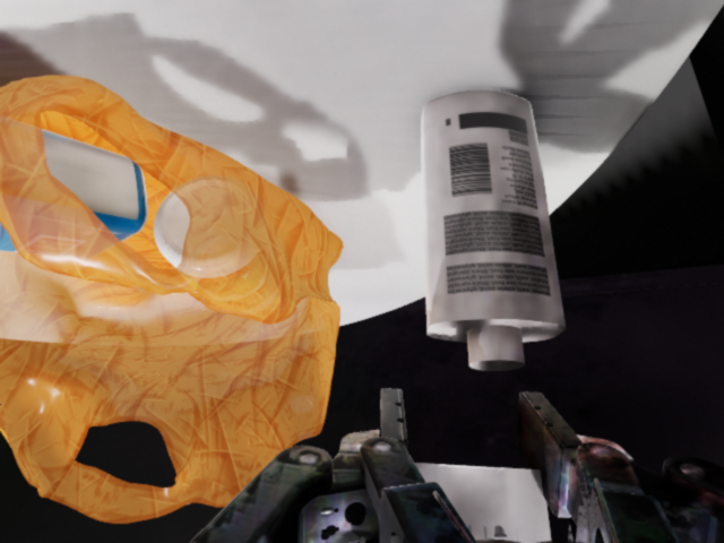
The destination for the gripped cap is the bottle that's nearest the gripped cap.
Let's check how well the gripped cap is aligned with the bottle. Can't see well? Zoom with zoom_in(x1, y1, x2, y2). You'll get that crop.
zoom_in(370, 273, 640, 543)
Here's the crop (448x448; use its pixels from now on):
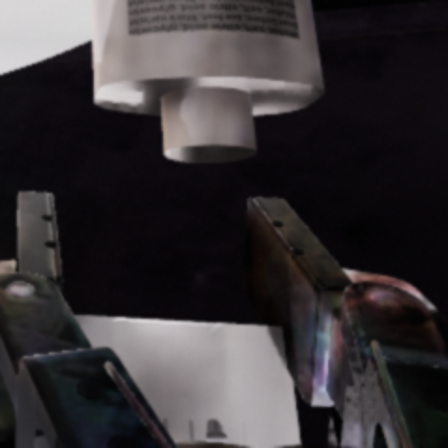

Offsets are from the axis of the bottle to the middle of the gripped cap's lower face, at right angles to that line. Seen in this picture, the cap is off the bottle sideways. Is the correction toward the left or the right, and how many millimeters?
Toward the right, 12 mm

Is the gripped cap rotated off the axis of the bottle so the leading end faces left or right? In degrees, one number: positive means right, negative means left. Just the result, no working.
1

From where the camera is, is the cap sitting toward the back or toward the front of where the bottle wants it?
back

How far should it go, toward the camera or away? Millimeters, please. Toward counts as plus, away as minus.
+3 mm

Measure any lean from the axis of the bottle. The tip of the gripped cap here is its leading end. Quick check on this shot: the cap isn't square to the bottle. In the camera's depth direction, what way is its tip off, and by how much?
Away from the camera, 2°

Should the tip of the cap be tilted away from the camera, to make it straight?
No
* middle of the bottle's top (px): (210, 154)
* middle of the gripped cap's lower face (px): (159, 321)
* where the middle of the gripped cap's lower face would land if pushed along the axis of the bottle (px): (149, 159)
